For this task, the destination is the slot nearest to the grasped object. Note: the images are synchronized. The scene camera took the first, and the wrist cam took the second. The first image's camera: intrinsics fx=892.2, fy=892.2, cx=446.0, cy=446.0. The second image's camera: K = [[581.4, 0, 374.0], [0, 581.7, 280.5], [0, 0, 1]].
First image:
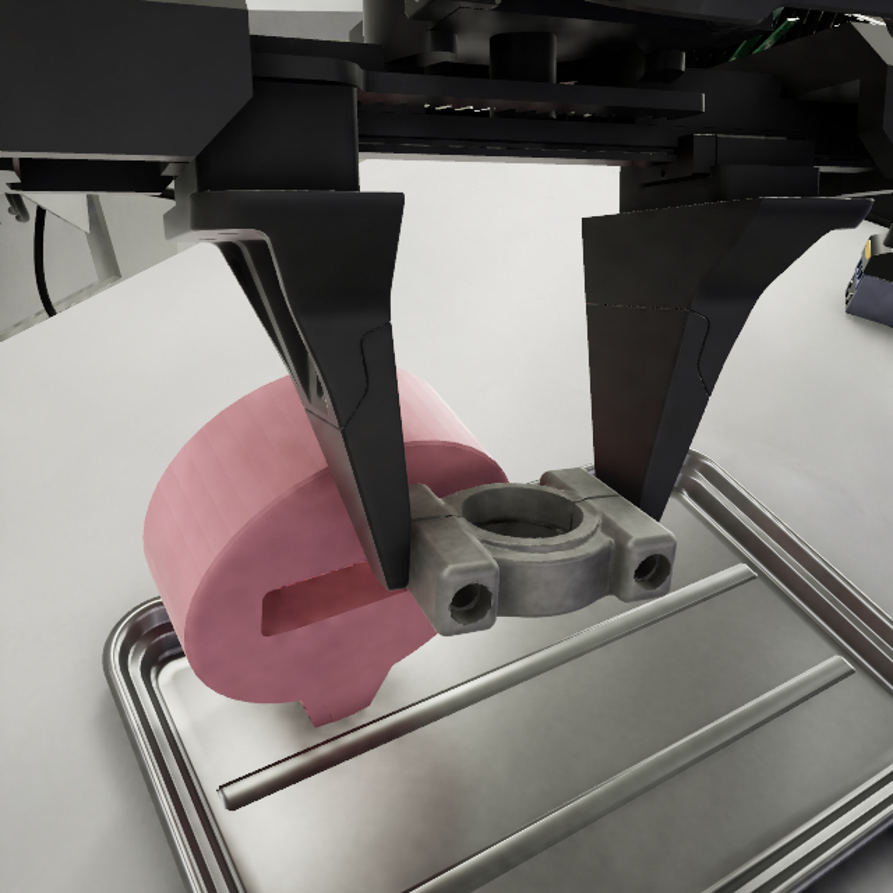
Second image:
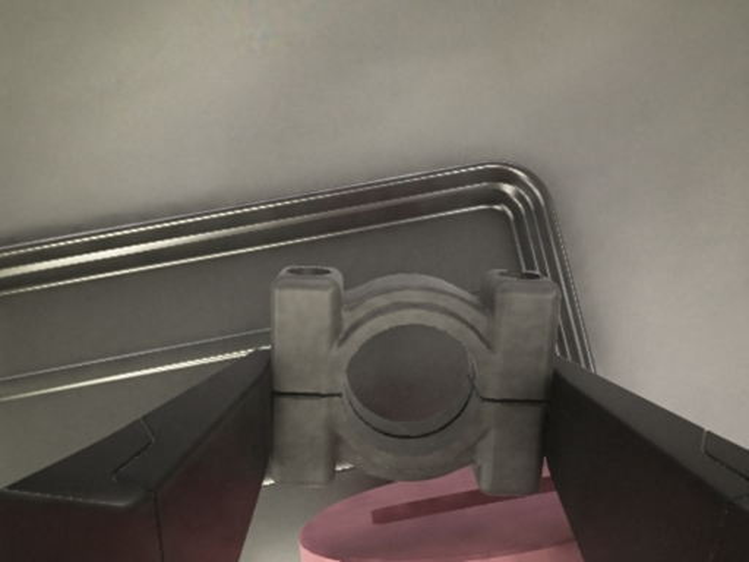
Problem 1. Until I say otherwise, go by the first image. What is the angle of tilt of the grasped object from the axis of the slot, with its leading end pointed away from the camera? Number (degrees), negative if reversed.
24
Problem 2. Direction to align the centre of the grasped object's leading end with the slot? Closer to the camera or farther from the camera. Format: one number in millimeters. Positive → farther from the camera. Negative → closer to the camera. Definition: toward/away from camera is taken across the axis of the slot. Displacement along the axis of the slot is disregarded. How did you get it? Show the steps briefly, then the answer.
The first image: leading end at (479, 502), slot at (363, 584)
The second image: leading end at (405, 477), slot at (476, 497)
Let g be the gap along the axis, d the offset away from the first image's camera, and s the offset to the right in the first image
s ≈ 32.1 mm
In the first image it looks -1.2 mm out along the axis: 0.83 g + 0.55 d - 0.05 s = -1.2
In the second image it looks -12.3 mm across the axis (right is positive): -0.64 d - 0.77 s = -12.3
Solving: g = 13.3 mm, d = -19.4 mm
Answer: 19.4
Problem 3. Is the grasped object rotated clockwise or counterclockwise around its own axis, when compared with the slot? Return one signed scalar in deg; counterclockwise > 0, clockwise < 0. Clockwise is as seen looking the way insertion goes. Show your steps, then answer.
Across its leading end, its midline runs from (374, 515) to (576, 490)
Matched to the slot, that would run from (374, 520) to (577, 486)
So it's rolled about 3° clockwise
Answer: -3
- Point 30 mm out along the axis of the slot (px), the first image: (424, 681)
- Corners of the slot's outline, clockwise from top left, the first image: (262, 592), (460, 530), (448, 576), (260, 641)
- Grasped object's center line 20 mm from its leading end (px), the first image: (519, 542)
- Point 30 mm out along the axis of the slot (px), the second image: (452, 372)
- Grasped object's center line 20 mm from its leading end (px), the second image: (410, 376)
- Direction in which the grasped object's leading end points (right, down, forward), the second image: [-0.04, 0.98, 0.19]
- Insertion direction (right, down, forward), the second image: [0.17, 0.97, -0.16]
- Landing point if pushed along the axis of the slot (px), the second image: (417, 550)
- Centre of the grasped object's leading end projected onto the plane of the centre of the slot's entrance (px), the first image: (449, 464)
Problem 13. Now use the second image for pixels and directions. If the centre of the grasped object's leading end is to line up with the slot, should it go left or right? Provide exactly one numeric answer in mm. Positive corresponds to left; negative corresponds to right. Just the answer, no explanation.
-14.0
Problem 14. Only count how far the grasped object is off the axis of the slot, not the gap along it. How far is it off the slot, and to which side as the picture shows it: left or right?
14.0 mm to the left
